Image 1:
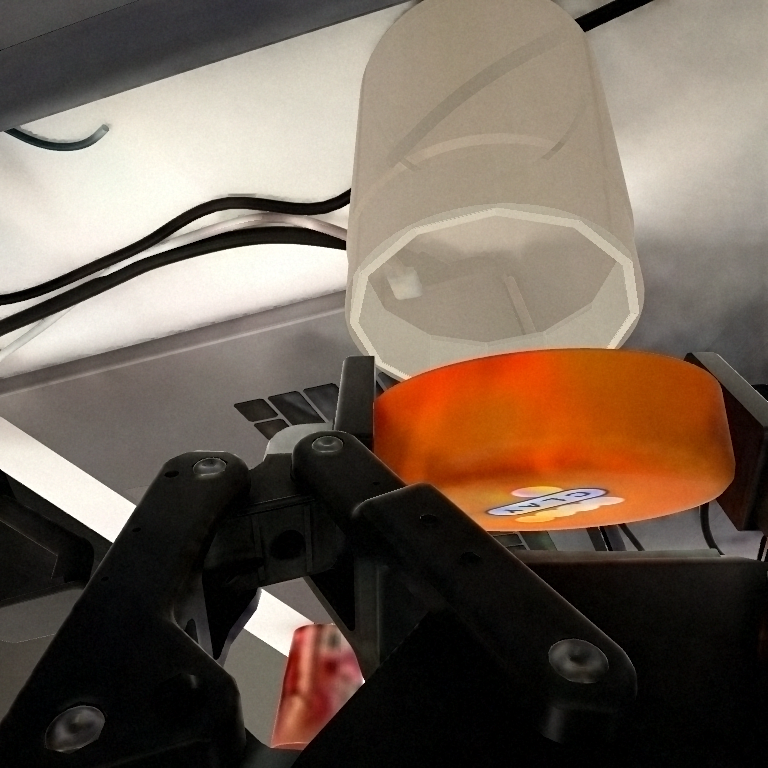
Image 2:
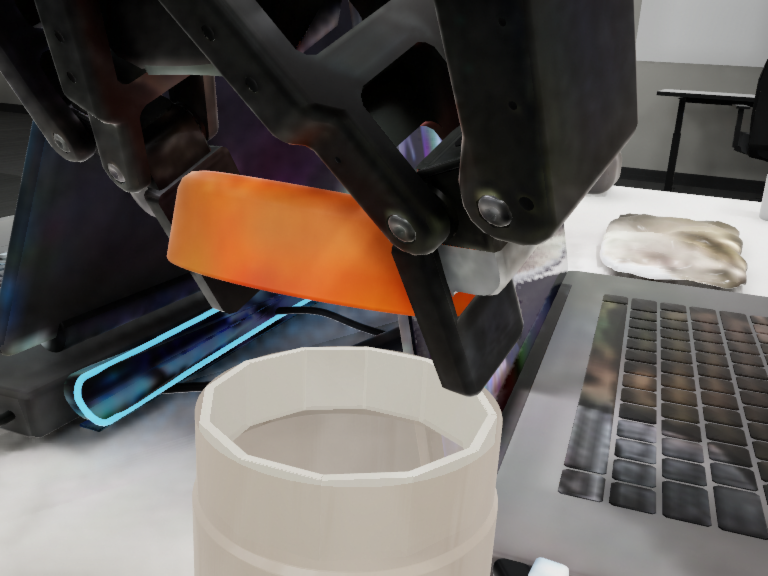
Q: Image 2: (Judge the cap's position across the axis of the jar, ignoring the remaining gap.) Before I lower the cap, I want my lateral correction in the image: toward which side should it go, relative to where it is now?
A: The right.
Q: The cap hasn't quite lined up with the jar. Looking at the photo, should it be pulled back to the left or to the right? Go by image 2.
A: It should be pulled back to the right.
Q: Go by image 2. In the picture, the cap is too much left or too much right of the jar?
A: Too much left
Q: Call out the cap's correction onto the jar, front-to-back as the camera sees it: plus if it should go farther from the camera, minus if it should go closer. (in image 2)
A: -8 mm
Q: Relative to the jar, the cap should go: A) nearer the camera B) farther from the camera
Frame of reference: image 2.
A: A
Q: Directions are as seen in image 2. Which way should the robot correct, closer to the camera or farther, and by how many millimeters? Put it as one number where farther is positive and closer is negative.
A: -8 mm
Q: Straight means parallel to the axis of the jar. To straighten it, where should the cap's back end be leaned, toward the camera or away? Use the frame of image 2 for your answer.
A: It should be leaned toward the camera.
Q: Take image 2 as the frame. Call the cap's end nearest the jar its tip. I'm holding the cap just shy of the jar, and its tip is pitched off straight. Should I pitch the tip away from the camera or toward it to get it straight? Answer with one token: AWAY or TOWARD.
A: AWAY
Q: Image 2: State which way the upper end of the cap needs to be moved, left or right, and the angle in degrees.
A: Left, 8 degrees
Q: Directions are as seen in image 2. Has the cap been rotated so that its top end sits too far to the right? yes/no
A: yes
